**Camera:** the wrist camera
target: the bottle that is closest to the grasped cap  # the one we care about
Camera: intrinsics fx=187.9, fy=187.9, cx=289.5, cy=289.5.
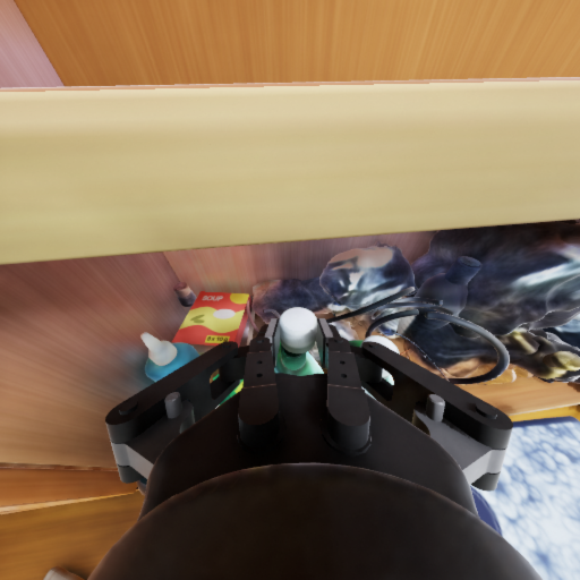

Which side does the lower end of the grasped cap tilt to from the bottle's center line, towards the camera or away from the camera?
towards
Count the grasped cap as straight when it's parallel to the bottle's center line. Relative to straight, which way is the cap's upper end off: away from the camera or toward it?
Its upper end is off away from the camera.
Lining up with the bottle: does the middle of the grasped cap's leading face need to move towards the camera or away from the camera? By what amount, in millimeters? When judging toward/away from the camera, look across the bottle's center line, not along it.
7 mm towards
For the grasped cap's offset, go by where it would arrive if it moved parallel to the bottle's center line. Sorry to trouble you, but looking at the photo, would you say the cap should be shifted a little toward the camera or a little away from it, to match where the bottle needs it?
toward
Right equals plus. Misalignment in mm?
4 mm
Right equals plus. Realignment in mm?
-4 mm
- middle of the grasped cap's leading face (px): (297, 338)
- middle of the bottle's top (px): (293, 346)
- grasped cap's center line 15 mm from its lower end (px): (298, 326)
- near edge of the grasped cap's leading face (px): (298, 353)
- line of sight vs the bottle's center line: 28 degrees
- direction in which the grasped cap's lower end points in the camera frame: [0.02, 0.79, 0.61]
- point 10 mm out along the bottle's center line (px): (293, 340)
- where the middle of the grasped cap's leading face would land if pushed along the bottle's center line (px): (297, 339)
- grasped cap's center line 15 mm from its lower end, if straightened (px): (298, 328)
